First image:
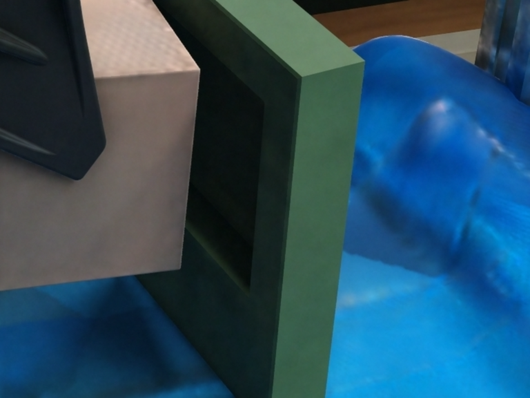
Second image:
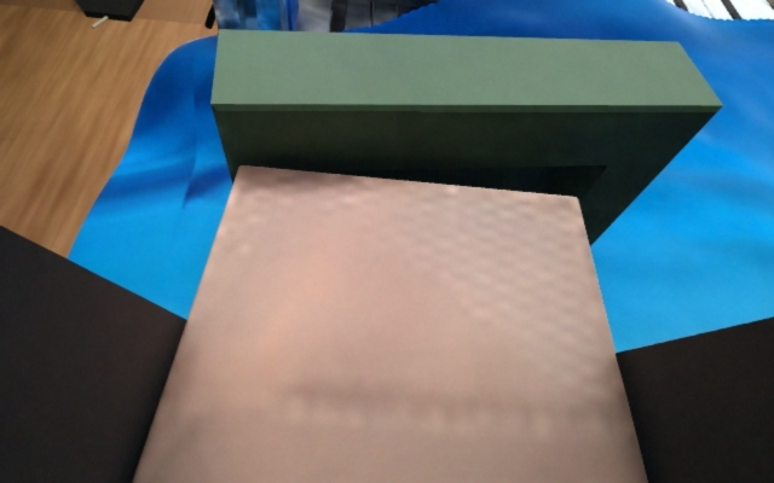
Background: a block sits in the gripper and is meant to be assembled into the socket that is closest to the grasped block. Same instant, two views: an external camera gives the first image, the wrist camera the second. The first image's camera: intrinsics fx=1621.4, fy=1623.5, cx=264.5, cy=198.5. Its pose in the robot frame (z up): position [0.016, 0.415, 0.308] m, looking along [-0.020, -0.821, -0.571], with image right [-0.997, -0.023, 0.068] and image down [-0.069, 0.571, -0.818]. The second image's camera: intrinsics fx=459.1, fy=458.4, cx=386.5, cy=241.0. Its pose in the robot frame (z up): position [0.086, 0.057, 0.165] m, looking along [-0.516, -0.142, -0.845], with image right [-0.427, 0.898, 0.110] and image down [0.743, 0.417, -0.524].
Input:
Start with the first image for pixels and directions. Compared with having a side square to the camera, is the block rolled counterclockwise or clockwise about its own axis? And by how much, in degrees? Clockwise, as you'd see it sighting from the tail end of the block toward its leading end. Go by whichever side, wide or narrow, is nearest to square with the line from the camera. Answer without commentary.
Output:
clockwise, 31.0°
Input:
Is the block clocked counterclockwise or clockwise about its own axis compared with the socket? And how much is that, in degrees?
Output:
counterclockwise, 1.5°
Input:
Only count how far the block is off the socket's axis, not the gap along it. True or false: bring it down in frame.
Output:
True
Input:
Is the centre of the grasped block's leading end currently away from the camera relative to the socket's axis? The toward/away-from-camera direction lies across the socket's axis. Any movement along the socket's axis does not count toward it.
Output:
yes
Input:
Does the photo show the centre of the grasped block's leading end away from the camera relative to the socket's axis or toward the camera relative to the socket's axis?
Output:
away
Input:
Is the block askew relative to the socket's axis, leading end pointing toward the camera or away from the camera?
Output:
toward
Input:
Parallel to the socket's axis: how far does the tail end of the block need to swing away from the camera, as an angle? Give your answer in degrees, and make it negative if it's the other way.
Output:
-6.5
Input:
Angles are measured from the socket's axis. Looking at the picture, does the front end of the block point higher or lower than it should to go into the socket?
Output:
lower
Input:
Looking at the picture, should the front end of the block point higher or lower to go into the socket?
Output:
higher
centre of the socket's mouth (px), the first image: [200, 146]
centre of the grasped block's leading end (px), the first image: [156, 117]
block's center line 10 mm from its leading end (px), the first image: [120, 121]
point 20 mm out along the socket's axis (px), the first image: [133, 164]
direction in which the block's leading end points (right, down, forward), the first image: [0.93, -0.10, 0.36]
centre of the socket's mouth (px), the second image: [433, 250]
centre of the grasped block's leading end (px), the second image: [393, 271]
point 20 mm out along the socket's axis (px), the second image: [448, 328]
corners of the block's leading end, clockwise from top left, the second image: [237, 161], [579, 195], [487, 337], [278, 319]
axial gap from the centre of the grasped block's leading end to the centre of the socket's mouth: 0.0076 m
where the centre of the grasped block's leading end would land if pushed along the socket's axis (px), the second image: [389, 242]
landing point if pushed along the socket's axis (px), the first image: [181, 111]
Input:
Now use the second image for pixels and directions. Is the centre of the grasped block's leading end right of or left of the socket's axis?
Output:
left
